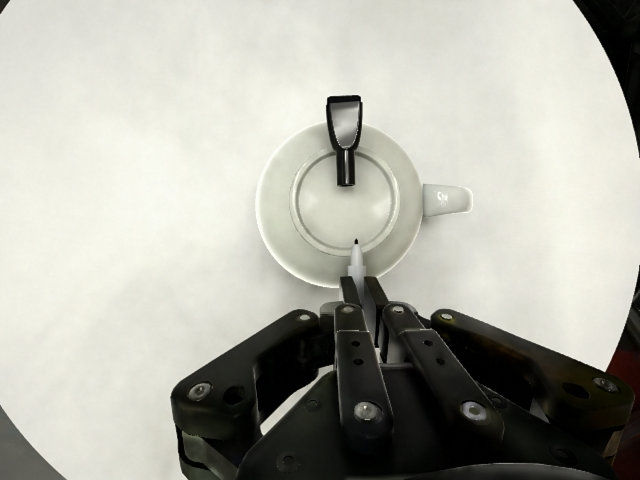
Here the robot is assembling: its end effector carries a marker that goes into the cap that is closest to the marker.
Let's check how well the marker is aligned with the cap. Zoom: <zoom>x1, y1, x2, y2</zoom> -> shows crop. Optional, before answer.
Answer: <zoom>280, 130, 440, 290</zoom>
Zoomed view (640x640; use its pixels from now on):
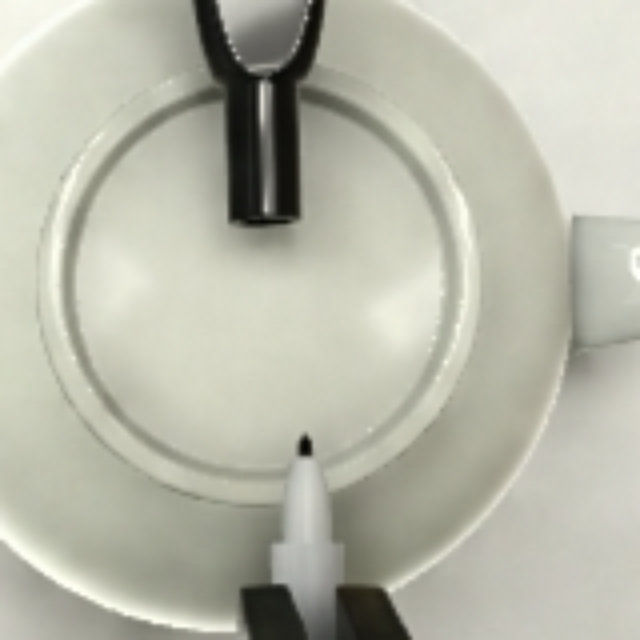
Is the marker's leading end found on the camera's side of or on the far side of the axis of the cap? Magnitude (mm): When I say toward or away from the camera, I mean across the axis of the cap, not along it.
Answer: Hard to tell from this view: probably between 4.0 mm to the far side and 23.0 mm to the far side. A closer look or another angle would help.
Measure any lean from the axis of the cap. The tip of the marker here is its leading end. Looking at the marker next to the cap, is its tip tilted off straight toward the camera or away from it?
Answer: Its tip is tilted off away from the camera.
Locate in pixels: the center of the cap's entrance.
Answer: x=265, y=222
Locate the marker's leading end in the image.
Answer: x=304, y=430
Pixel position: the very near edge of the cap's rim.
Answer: x=264, y=219
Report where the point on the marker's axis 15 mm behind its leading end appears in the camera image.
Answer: x=306, y=535
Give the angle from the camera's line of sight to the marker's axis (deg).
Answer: 84
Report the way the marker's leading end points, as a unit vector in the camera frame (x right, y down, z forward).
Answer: [0.00, -1.00, 0.10]
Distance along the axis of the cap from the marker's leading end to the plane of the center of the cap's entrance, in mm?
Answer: 28.9 mm
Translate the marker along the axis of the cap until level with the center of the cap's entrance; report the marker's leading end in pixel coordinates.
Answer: x=298, y=227
